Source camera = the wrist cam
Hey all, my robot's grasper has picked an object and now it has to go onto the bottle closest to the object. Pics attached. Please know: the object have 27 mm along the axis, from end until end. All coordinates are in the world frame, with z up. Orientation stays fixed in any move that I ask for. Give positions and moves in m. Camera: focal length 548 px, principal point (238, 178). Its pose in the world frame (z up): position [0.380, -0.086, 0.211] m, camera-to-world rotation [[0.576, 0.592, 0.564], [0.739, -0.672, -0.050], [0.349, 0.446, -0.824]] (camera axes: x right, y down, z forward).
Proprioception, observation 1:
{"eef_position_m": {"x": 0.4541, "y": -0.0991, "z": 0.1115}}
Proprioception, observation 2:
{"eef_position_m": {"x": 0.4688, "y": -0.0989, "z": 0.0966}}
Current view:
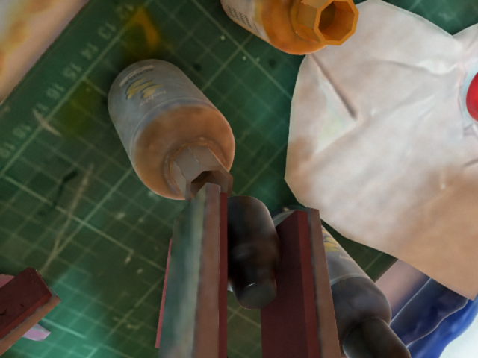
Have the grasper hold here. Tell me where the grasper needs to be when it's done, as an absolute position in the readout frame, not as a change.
{"x": 0.4688, "y": -0.0989, "z": 0.0966}
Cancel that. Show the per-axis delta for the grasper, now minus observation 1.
{"x": 0.0147, "y": 0.0002, "z": -0.0149}
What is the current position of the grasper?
{"x": 0.4688, "y": -0.0989, "z": 0.0966}
